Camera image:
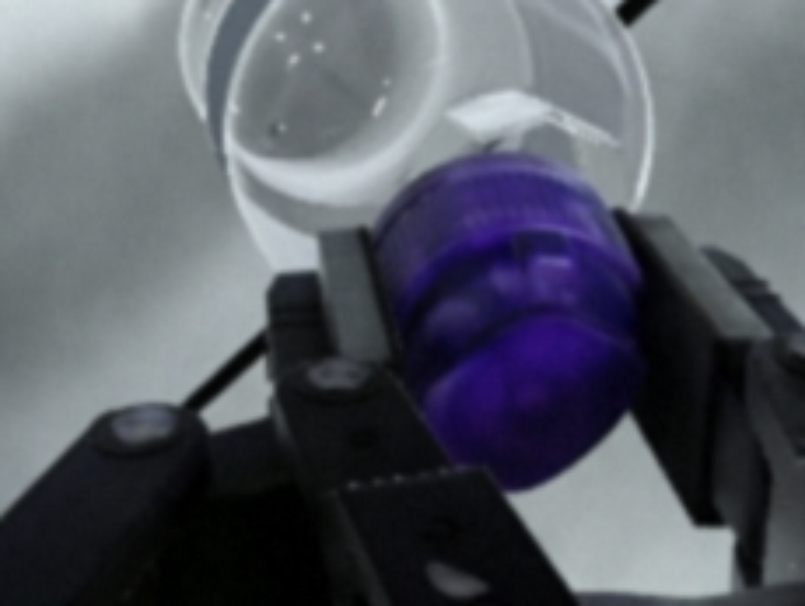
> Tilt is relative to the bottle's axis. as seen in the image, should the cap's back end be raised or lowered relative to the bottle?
it should be raised.
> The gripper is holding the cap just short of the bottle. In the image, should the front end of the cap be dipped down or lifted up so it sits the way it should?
down
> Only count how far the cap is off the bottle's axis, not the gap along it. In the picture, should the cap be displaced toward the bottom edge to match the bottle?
No
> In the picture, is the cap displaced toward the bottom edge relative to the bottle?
Yes
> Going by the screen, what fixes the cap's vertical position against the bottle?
Bring it higher
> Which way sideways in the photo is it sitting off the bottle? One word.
left
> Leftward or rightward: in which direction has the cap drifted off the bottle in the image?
Leftward
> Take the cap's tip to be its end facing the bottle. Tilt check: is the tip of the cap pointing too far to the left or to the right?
right
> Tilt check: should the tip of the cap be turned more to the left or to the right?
left
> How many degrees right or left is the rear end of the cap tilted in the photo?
4° left.
